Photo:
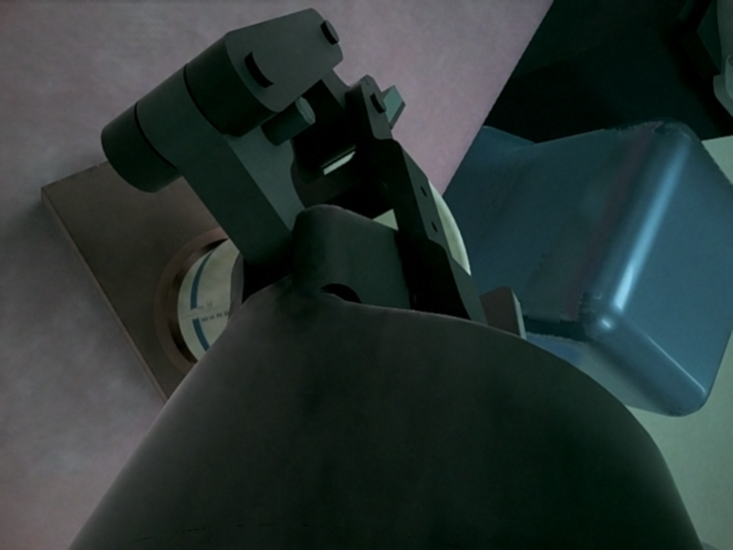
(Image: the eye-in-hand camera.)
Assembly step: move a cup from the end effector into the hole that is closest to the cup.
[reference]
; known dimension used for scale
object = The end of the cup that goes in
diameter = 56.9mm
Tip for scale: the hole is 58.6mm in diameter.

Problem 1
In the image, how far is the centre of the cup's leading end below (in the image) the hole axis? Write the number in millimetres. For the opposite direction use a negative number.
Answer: 1.8

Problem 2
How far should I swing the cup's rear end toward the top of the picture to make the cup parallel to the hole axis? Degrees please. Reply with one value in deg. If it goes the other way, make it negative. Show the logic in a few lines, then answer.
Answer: Leading end at (239, 312)
10 mm back along its center line: (254, 308)
If it were straight, that would be at (247, 314)
The difference has a component of 7.7 px toward the top of the picture
At about 2.67 px/mm, that's 7.7 / 2.67 = 2.9 mm
Its rear end leans asin(2.9 / 10) = 17° that way, so its leading end points toward the bottom of the picture
So: -17

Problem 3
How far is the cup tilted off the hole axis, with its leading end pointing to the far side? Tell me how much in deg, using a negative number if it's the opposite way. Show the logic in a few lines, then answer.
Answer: Leading end at (239, 312)
10 mm back along its center line: (254, 308)
If it were straight, that would be at (247, 314)
The difference has a component of 5.0 px to the far side
At about 2.55 px/mm, that's 5.0 / 2.55 = 2.0 mm
Its rear end leans asin(2.0 / 10) = 12° that way, so its leading end points to the near side
So: -12

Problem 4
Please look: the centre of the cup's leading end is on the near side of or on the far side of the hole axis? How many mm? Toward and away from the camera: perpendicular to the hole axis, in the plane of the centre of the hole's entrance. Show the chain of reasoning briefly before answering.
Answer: Leading end at (239, 312), hole at (240, 308)
Gap along the axis ≈ 11.0 mm
Pushed straight in, it lands at (231, 309)
Its miss has a component of 8.8 px to the near side
Scale that way ≈ 2.37 px/mm
Offset = 8.8 / 2.37 = 3.7 mm
So: 3.7 mm to the near side

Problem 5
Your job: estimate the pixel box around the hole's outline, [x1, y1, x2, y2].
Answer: [166, 236, 306, 379]

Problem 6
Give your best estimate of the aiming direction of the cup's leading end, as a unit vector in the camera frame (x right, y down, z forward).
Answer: [-0.71, 0.19, 0.68]
